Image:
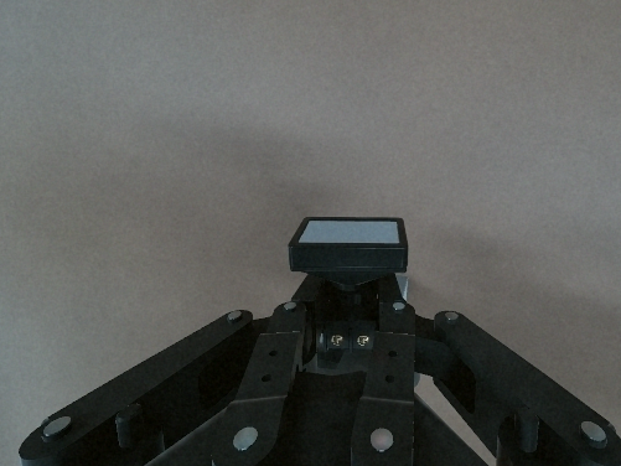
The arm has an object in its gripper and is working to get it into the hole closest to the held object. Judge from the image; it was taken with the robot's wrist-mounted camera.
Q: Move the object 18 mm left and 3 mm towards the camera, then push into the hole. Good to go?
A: No. Swing the object's back end 6 deg right and 12 deg away from the camera, pivoting on its leading end. Twist it 11 deg clockwise, as seen from its back end. Then make that move, and guide it straight in.
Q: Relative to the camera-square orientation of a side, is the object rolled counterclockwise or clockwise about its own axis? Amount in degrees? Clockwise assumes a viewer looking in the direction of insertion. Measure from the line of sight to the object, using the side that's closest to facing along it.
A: clockwise, 6 deg
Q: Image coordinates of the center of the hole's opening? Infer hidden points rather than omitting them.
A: [315, 347]
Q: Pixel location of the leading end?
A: [352, 335]
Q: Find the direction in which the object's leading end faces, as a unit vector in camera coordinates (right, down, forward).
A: [0.00, 0.96, 0.26]
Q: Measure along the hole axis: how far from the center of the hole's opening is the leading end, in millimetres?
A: 6 mm
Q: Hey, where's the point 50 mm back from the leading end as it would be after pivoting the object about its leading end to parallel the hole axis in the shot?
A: [360, 239]
